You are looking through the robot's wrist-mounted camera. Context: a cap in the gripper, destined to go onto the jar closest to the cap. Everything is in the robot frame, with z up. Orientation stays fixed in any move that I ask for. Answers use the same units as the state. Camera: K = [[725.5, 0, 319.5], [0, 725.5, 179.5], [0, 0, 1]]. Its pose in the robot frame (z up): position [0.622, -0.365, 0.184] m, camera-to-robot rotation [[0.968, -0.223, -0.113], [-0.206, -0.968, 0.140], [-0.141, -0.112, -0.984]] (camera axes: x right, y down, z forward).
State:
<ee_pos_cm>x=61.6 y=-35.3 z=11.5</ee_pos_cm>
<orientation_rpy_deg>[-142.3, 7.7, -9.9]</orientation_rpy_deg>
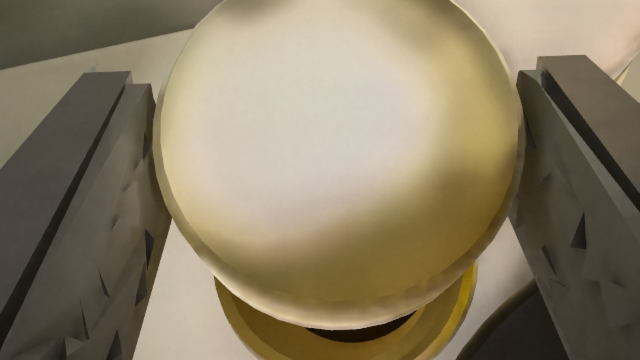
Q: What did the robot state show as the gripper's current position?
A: x=61.6 y=-35.3 z=11.5
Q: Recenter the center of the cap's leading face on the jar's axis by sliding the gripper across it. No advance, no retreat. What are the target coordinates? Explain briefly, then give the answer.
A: Now at x=61.6 y=-35.3 z=11.5
Move by x=-0.4 y=-0.8 z=0.0
x: 61.6 - 0.4 = 61.2
y: -35.3 - 0.8 = -36.1
z: 11.5 + 0.0 = 11.5
Answer: x=61.2 y=-36.1 z=11.5
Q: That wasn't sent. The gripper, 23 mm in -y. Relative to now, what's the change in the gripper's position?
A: x=0.0 y=-2.3 z=0.0
